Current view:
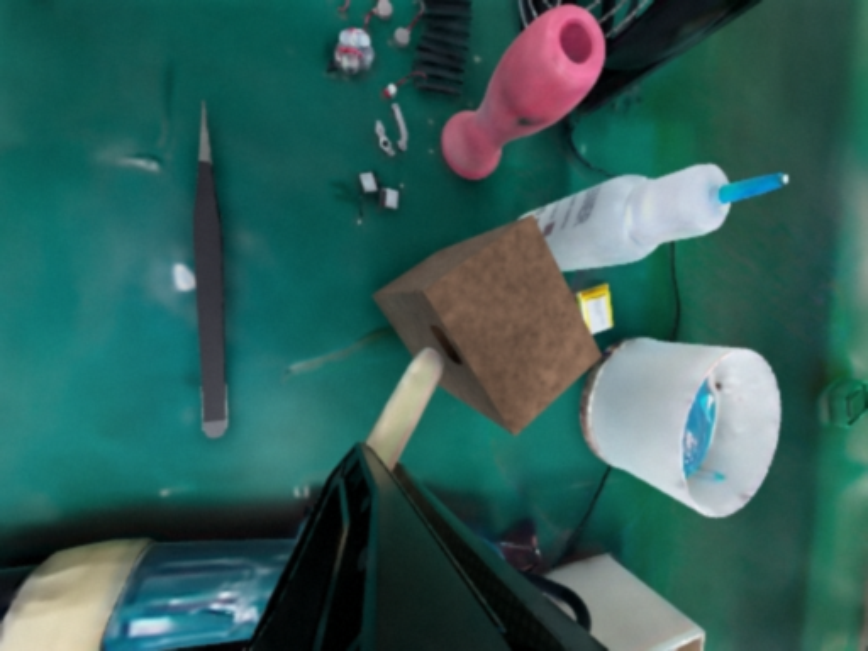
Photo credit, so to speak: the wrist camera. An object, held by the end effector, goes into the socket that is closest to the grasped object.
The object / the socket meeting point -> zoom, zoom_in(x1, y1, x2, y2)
zoom_in(310, 290, 520, 500)
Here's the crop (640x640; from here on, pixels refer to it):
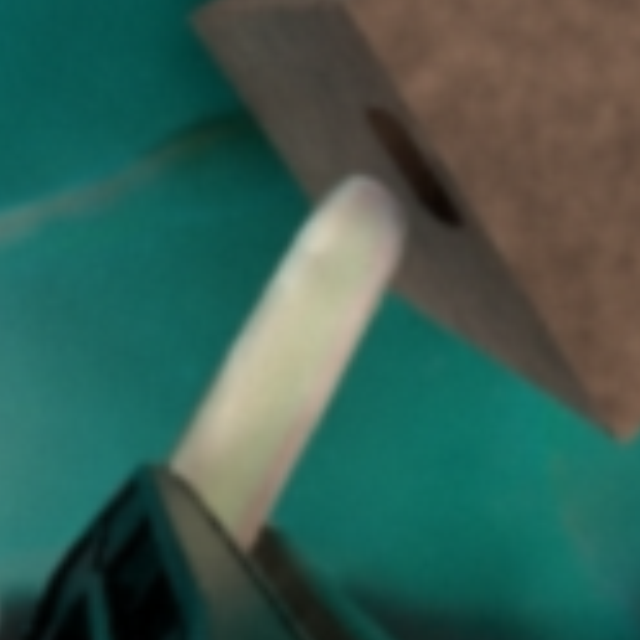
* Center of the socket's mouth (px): x=413, y=167
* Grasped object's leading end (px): x=379, y=188
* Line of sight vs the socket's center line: 76 degrees
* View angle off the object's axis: 74 degrees
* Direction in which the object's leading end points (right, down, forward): [0.47, -0.81, 0.34]
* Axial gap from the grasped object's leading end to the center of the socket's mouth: 4 mm
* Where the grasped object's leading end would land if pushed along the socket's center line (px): x=410, y=165
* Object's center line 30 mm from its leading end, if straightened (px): x=131, y=379
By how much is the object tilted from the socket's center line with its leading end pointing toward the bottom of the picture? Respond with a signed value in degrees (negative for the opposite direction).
-22
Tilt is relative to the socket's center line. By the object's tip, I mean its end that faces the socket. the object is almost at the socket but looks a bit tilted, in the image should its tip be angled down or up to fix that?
its tip should be angled down.
